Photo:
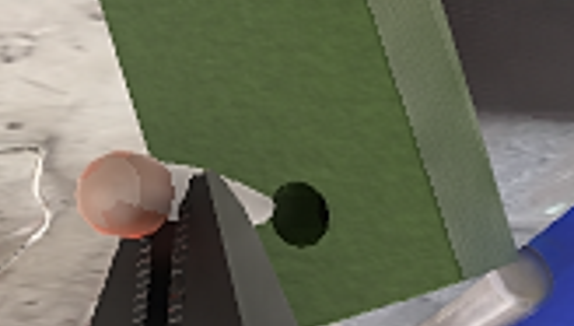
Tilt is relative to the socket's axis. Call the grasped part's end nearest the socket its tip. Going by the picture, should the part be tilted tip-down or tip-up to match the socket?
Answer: tip-up
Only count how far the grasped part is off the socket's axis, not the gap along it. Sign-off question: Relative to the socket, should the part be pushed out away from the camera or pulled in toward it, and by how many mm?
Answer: Out away from the camera, 3.2 mm
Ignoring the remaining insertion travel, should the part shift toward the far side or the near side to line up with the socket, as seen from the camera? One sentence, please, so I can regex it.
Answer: It should shift toward the far side.
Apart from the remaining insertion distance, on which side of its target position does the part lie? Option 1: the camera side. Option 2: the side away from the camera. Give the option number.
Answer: 1
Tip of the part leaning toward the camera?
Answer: Yes
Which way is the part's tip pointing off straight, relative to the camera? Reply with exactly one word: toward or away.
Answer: toward
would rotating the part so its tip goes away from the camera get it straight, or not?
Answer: yes
